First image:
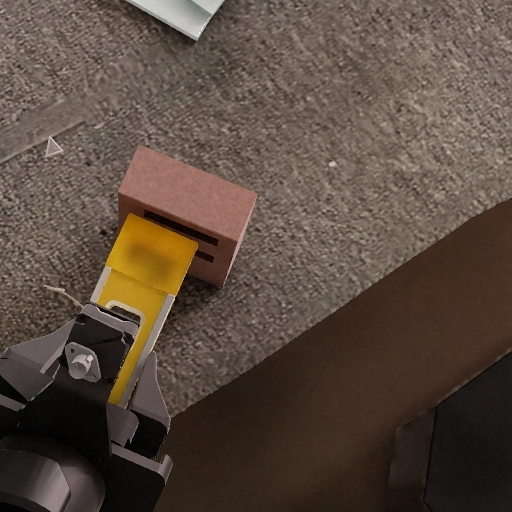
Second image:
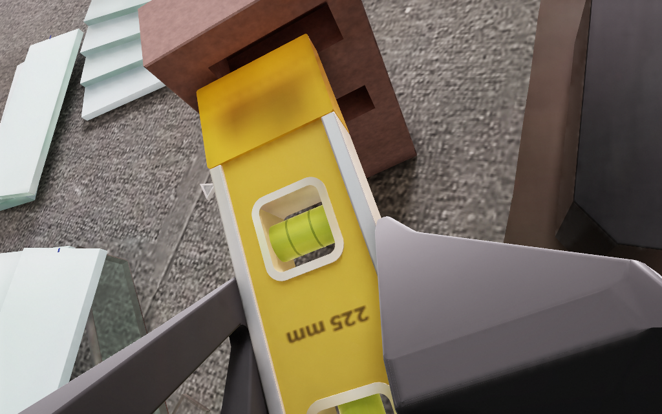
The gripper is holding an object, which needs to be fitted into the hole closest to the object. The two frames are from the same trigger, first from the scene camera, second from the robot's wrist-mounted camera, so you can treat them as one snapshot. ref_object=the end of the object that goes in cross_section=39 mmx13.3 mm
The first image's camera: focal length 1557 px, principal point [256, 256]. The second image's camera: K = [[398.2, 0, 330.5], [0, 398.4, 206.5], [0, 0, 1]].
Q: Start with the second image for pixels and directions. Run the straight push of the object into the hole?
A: No. Swing the object's back end 9° towards the camera, pivoting on its leading end. Shift the object 8.0 mm right. Then push it straight in.
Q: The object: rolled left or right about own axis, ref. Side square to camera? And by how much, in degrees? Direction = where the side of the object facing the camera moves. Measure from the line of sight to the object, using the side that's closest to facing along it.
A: 17° left
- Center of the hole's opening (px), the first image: [181, 227]
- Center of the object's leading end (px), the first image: [164, 228]
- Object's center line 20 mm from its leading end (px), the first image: [148, 263]
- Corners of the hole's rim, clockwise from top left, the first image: [144, 208], [218, 239], [217, 246], [143, 216]
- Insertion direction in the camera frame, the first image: [0.37, -0.90, 0.23]
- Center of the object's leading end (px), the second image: [255, 69]
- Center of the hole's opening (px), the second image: [277, 53]
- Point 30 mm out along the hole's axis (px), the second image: [300, 124]
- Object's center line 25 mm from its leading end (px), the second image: [276, 137]
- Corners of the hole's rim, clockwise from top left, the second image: [207, 67], [326, 0], [343, 38], [236, 97]
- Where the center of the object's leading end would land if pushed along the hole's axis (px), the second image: [253, 59]
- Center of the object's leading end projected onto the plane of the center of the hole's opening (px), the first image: [167, 221]
